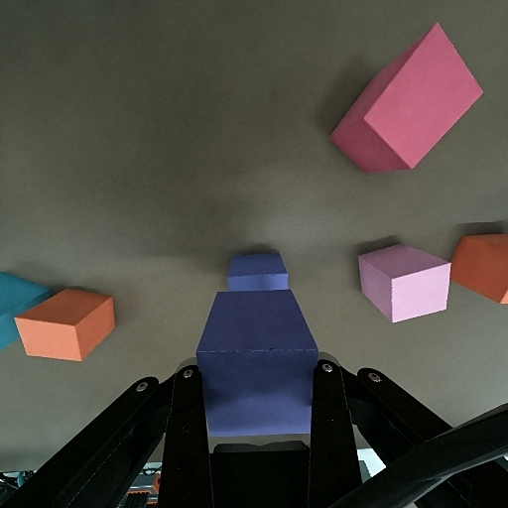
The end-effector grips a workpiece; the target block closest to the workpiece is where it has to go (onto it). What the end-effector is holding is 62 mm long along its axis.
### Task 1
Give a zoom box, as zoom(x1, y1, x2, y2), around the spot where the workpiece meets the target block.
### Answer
zoom(130, 180, 360, 410)
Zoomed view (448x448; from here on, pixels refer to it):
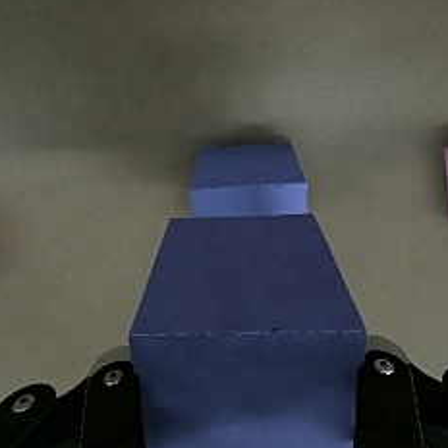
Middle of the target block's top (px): x=251, y=235
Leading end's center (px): x=244, y=274
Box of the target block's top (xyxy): [188, 182, 308, 282]
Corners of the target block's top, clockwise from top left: x=188, y=190, x=308, y=182, x=307, y=275, x=201, y=282
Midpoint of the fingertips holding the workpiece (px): x=247, y=308
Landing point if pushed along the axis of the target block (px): x=242, y=226
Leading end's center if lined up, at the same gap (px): x=255, y=285
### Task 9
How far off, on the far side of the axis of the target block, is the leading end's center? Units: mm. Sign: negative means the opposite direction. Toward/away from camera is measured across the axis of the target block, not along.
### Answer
-6.2
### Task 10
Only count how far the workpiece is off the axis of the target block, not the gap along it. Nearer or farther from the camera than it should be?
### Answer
nearer
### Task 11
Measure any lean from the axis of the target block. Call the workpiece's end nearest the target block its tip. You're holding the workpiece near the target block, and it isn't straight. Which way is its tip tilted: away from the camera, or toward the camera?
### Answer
away
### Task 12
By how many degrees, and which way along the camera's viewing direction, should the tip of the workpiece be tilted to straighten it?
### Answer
6.9° toward the camera
